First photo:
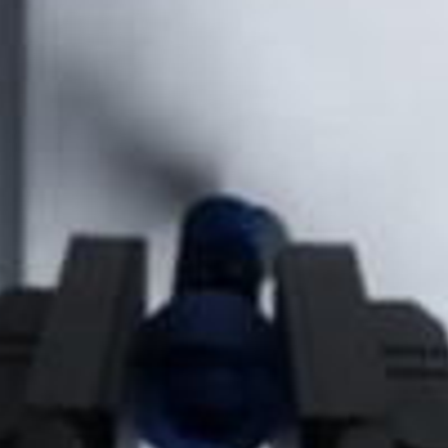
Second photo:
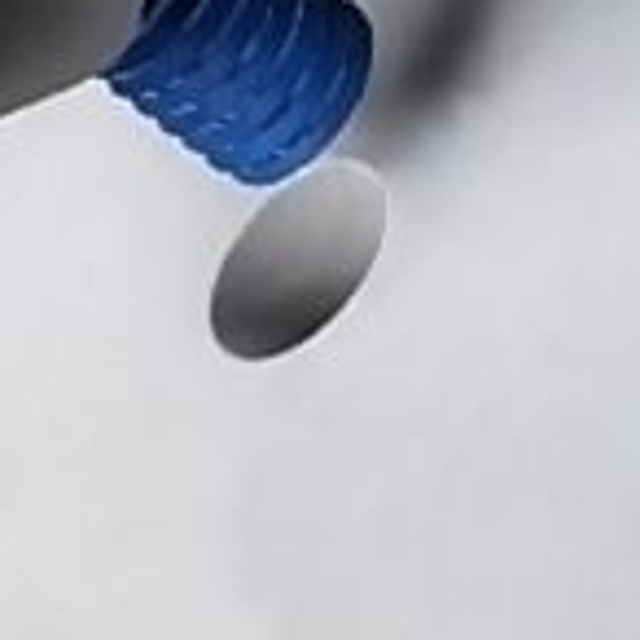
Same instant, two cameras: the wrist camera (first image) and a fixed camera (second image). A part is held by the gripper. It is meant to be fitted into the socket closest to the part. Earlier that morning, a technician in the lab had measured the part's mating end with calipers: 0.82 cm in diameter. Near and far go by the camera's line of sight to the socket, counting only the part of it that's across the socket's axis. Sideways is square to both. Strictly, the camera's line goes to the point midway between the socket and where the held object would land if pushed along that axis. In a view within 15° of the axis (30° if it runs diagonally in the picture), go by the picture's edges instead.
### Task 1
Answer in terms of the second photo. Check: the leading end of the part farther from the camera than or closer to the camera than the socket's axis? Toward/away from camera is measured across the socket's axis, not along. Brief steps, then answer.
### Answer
The second photo: leading end at (296, 95), socket at (294, 257)
The first photo: leading end at (222, 230), socket at (245, 245)
Let g be the gap along the axis, d the offset away from the second photo's camera, and s the offset downward in the second photo
s ≈ -4.9 mm
In the second photo it looks 3.7 mm out along the axis: 0.83 g + 0.55 d + 0.02 s = 3.7
In the first photo it looks -2.4 mm across the axis (right is positive): -0.76 d + 0.64 s = -2.4
Solving: g = 5.2 mm, d = -1.0 mm
Final answer: Closer
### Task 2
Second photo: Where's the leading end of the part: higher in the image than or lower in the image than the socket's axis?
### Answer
Higher
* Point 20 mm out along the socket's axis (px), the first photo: (234, 356)
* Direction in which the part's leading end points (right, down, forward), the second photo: [0.73, 0.53, 0.43]
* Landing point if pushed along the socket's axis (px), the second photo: (384, 170)
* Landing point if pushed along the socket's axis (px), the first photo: (225, 204)
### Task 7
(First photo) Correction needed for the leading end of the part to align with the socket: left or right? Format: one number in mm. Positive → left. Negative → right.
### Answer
-2.4
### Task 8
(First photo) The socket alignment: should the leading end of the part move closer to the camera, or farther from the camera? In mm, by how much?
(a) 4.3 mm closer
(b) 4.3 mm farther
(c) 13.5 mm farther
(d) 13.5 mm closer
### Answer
b
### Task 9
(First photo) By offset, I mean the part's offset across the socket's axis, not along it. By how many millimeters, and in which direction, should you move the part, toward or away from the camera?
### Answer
4.3 mm away from the camera
